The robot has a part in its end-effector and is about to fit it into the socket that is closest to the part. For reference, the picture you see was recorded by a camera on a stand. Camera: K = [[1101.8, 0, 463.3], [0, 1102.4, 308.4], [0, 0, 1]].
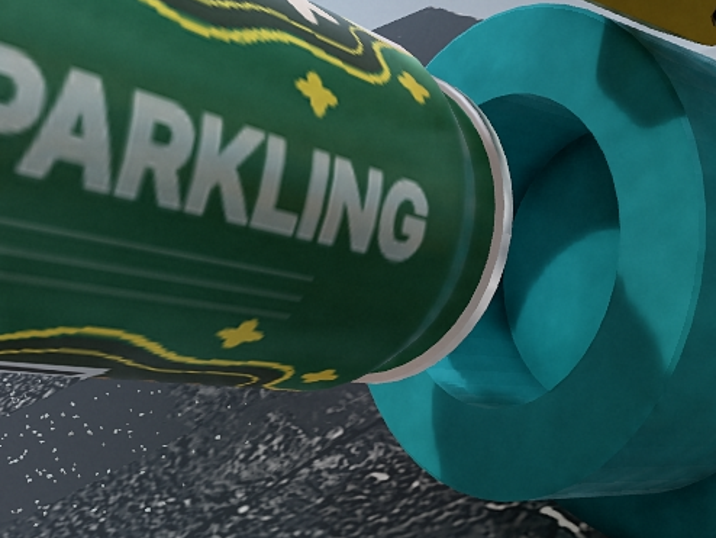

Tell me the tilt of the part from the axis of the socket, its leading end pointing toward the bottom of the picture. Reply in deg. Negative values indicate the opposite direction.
4

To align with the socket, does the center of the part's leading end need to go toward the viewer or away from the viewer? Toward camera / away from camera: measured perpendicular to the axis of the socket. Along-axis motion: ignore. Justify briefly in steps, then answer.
Leading end at (380, 226), socket at (496, 250)
Gap along the axis ≈ 32.3 mm
Pushed straight in, it lands at (515, 248)
Its miss has a component of 18.0 px toward the viewer
Scale that way ≈ 3.67 px/mm
Offset = 18.0 / 3.67 = 4.9 mm
Final answer: away

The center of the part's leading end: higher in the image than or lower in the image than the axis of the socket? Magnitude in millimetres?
1.0 mm higher

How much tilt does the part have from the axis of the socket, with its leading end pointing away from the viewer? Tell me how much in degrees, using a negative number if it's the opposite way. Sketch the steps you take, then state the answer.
If it were straight, the part would be seen about 53° from end-on
It's seen about 40° from end-on
Its back end leans 53 - 40 = 13° toward the viewer, so its leading end points away from the viewer
Final answer: 13

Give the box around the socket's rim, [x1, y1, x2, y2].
[396, 93, 620, 409]

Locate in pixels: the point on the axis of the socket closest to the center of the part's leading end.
(361, 229)
